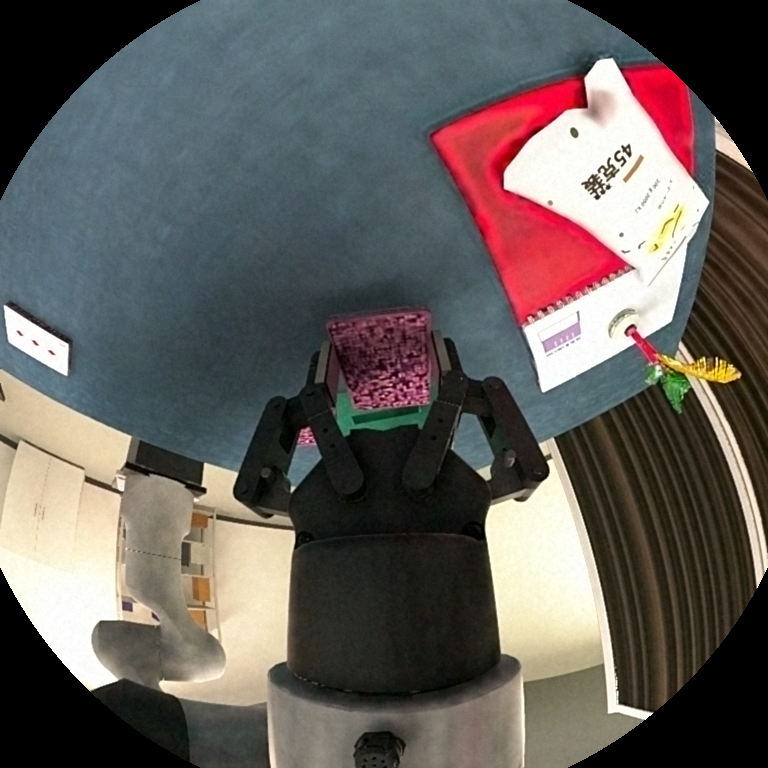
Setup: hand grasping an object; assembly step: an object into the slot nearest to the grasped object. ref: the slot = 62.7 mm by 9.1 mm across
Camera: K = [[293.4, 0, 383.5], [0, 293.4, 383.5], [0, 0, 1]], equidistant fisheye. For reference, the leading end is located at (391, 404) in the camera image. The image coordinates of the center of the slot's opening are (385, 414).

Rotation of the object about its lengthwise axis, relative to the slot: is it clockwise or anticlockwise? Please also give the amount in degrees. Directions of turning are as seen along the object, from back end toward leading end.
clockwise, 6 deg
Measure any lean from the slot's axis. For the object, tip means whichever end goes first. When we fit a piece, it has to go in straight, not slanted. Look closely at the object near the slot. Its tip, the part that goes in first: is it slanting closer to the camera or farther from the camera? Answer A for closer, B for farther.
A
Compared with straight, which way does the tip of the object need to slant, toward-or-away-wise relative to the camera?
Away from the camera
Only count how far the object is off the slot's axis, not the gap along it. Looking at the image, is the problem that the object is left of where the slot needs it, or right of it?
It's right of it.
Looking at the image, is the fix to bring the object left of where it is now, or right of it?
The fix is to bring it left.
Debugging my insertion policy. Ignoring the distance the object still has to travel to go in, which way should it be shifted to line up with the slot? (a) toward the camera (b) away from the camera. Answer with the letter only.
b
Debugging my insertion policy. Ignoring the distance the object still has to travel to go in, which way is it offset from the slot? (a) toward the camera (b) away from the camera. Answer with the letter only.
a
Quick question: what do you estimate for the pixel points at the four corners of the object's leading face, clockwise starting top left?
(355, 404), (428, 397), (429, 404), (354, 410)
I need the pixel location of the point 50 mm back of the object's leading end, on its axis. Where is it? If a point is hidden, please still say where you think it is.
(384, 361)
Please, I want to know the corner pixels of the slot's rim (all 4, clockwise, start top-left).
(351, 416), (419, 403), (421, 412), (352, 425)
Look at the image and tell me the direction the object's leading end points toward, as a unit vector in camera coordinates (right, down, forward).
[0.11, 0.62, 0.78]
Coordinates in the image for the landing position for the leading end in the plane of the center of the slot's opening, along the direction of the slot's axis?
(395, 422)
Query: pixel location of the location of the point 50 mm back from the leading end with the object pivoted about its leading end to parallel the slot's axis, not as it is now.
(384, 365)
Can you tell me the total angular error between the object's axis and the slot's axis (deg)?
4 deg
